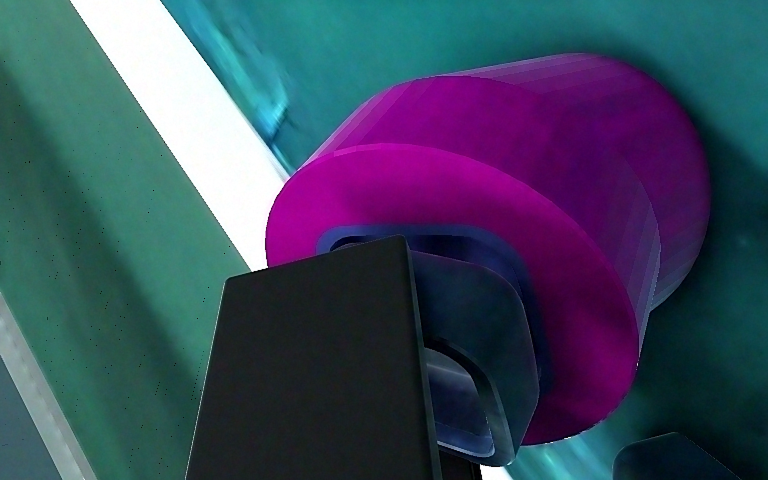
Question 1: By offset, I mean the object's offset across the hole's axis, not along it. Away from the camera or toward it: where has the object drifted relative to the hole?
Toward it

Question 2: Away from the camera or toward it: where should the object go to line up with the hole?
Away from it

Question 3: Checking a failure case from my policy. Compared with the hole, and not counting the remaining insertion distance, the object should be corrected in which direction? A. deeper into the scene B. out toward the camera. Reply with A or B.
A

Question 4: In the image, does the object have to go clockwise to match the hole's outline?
No.

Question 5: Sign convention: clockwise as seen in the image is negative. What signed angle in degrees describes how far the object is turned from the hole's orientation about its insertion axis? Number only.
-7

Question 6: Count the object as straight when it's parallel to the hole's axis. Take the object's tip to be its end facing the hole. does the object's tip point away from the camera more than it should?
no

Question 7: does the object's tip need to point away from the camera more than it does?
yes

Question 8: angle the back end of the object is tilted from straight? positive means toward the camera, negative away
-10°

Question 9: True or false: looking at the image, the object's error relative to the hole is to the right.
True

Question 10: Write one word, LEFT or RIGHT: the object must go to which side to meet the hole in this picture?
LEFT

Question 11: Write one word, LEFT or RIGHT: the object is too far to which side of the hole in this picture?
RIGHT
